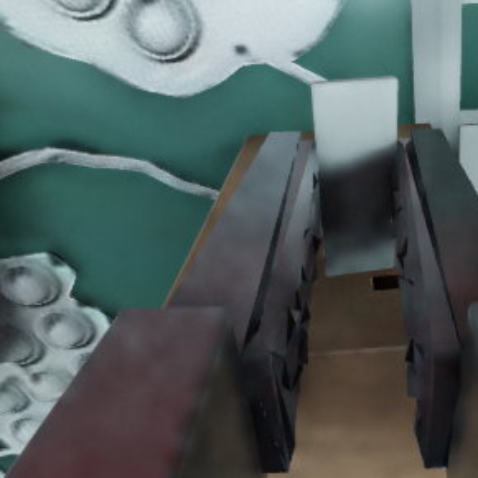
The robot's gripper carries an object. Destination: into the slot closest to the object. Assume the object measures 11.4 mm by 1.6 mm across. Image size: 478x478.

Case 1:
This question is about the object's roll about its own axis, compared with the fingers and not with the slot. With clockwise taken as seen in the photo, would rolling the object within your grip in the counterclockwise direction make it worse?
Yes

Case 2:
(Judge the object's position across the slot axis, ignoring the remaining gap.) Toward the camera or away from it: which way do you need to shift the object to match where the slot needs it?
Away

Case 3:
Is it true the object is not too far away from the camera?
Yes

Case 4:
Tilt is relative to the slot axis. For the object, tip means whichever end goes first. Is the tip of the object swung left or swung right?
It's swung left.

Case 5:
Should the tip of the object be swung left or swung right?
It should be swung right.

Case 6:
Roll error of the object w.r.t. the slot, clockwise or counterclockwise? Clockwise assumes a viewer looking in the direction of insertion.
Counterclockwise

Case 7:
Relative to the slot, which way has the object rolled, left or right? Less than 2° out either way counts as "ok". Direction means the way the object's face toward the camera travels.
Right

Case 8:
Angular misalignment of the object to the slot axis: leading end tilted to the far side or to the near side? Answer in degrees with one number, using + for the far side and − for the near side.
1

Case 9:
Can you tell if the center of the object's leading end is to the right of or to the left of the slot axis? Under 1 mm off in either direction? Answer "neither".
Left

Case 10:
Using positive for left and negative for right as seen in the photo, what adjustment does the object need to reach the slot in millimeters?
-8 mm

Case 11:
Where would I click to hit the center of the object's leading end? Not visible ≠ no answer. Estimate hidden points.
(360, 269)

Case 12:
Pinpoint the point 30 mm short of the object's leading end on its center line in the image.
(355, 94)

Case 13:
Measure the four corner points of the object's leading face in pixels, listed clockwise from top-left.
(324, 271), (392, 262), (395, 268), (326, 277)

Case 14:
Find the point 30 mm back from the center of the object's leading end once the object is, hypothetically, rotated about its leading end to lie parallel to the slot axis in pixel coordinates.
(342, 93)

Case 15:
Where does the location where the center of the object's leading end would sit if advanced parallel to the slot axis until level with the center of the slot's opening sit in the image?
(362, 297)

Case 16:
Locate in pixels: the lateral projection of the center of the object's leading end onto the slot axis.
(407, 254)
